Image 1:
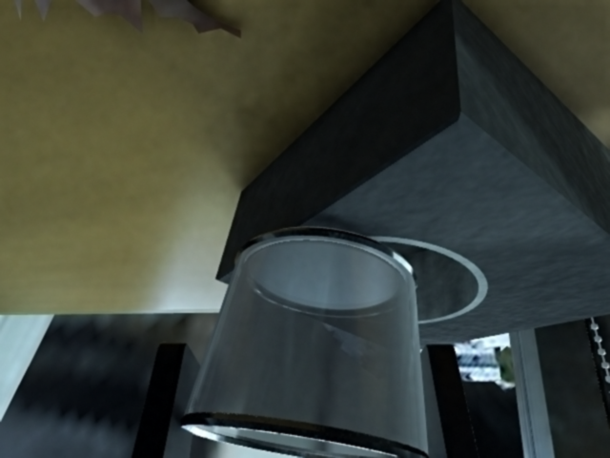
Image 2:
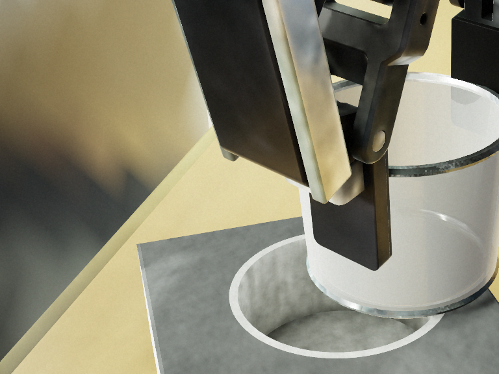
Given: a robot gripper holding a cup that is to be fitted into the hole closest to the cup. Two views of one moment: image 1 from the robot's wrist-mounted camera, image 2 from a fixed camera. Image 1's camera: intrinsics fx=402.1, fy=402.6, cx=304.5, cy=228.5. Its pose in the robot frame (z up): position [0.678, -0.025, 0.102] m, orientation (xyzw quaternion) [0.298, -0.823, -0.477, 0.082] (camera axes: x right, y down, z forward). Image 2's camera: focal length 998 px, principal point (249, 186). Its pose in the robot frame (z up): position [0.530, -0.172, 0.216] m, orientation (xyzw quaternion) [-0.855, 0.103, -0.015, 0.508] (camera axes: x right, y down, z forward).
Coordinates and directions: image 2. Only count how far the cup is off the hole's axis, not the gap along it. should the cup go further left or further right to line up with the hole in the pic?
further left
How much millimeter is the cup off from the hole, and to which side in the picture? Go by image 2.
19 mm to the right
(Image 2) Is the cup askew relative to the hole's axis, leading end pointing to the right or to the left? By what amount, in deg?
0°
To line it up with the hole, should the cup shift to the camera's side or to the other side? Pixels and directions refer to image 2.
the camera's side
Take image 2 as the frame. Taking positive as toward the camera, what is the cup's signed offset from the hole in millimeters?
-10 mm
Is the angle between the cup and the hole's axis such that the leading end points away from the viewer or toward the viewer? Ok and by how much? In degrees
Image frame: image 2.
away, 1°
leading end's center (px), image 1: (324, 271)
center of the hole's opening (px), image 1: (381, 288)
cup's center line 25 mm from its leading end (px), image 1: (314, 348)
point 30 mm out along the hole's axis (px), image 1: (376, 379)
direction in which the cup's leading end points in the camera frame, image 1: [0.14, -0.83, 0.54]
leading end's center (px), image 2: (401, 266)
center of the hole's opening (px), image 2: (338, 288)
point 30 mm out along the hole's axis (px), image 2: (335, 202)
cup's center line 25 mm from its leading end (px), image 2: (401, 196)
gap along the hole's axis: 1 mm
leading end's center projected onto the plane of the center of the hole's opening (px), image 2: (401, 268)
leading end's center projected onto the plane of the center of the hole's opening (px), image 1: (325, 269)
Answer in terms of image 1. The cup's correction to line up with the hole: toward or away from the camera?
Away
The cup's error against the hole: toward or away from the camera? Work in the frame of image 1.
Toward
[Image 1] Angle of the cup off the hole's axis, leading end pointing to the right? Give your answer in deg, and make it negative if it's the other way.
0
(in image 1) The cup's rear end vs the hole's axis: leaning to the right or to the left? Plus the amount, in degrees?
0°
